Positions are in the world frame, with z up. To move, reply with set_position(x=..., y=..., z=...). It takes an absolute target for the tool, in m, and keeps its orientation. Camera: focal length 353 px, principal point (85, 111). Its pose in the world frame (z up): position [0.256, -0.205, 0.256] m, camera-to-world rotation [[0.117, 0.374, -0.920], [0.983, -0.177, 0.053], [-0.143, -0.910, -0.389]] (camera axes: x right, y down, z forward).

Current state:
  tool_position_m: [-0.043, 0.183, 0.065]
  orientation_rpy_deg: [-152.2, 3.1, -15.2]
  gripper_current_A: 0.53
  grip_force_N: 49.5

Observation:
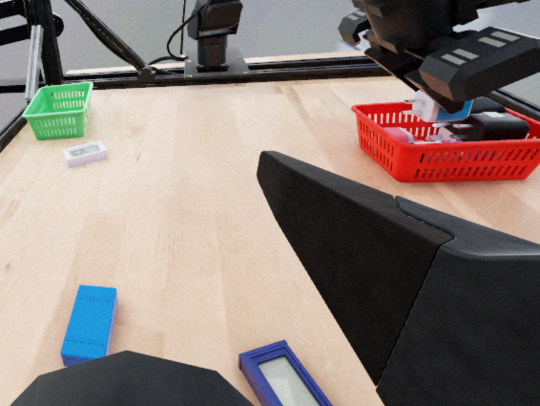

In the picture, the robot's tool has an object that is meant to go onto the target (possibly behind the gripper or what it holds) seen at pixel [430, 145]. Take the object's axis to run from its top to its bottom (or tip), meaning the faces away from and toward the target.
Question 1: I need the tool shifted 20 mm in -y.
set_position(x=-0.043, y=0.163, z=0.065)
